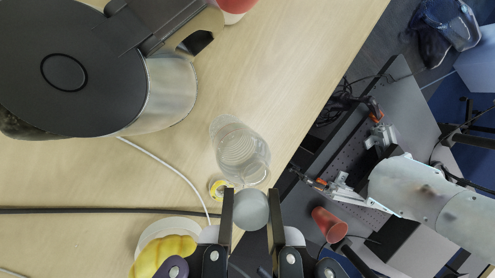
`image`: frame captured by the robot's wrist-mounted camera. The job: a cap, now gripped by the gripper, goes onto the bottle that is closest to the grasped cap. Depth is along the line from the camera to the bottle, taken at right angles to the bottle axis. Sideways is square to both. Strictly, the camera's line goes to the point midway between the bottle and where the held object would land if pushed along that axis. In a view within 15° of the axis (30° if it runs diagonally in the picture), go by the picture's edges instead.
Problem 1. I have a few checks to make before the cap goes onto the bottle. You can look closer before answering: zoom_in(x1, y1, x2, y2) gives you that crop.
zoom_in(180, 150, 280, 250)
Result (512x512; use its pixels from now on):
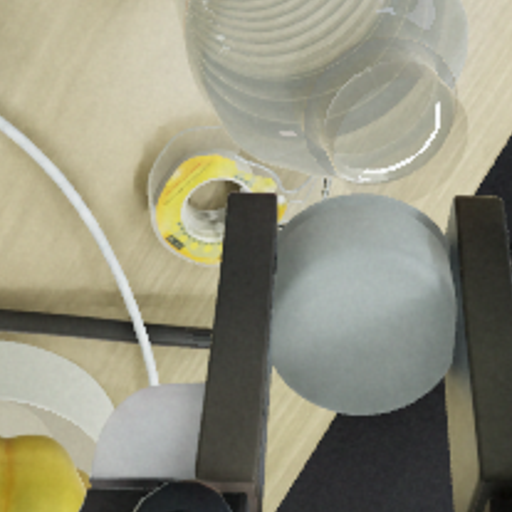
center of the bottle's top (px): (389, 123)
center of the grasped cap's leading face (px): (360, 279)
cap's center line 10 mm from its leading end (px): (362, 326)
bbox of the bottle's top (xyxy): [322, 59, 452, 183]
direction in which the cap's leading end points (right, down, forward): [-0.01, -0.25, 0.97]
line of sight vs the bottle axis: 35 degrees
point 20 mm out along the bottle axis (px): (430, 182)
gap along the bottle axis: 29.5 mm
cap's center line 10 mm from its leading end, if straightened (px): (381, 326)
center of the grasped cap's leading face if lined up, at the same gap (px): (453, 217)
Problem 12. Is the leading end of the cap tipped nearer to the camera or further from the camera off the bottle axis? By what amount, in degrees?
further, 9 degrees
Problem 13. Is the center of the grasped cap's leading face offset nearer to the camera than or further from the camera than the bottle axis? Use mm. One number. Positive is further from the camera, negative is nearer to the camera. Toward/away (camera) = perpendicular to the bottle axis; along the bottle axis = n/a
0.8
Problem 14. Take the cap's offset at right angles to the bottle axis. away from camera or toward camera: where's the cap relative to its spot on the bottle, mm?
away from camera, 0.8 mm
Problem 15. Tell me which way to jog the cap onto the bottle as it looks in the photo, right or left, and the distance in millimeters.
Right, 16.8 millimeters
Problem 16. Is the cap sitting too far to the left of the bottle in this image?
Yes
